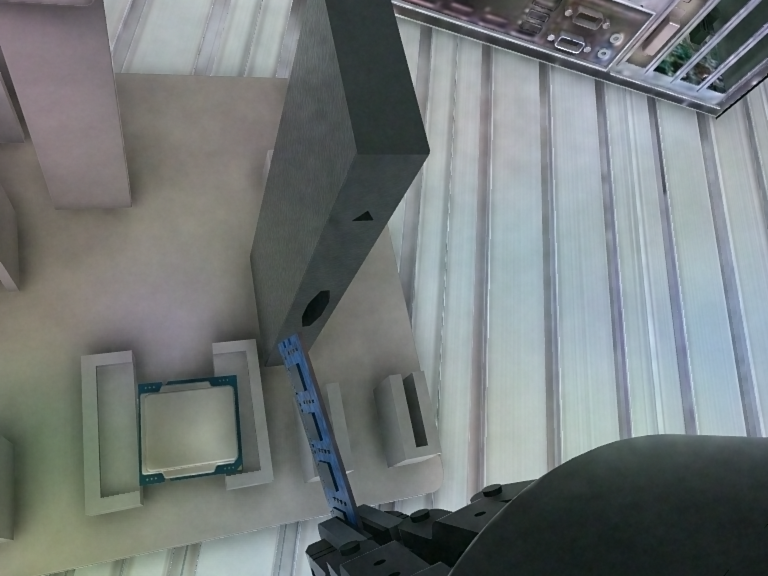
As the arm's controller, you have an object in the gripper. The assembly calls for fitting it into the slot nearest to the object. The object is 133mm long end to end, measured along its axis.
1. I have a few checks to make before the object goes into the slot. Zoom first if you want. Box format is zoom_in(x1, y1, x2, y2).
zoom_in(100, 170, 480, 550)
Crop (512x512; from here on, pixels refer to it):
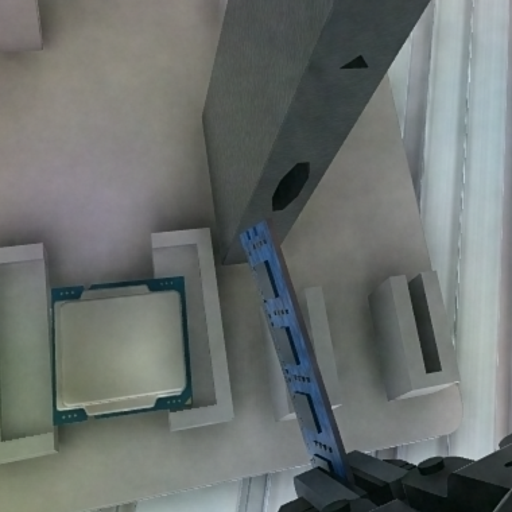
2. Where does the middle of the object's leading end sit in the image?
[254, 226]
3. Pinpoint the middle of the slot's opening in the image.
[289, 188]
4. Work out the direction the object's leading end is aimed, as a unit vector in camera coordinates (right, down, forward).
[-0.31, -0.95, 0.08]
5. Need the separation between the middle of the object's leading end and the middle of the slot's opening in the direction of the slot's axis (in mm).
13
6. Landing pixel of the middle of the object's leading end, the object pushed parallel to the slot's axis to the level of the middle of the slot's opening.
[246, 174]
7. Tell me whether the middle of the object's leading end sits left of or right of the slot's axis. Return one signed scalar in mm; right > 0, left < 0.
-10
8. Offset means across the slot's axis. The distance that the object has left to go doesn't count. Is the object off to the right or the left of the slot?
It's off to the left.
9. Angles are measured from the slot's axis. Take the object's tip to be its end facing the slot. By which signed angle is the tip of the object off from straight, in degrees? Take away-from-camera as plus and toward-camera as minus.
-14°
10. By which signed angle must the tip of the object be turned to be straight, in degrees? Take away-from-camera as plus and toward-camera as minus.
+14°
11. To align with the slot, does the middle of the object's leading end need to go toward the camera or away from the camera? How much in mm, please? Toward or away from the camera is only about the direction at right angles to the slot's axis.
14 mm away
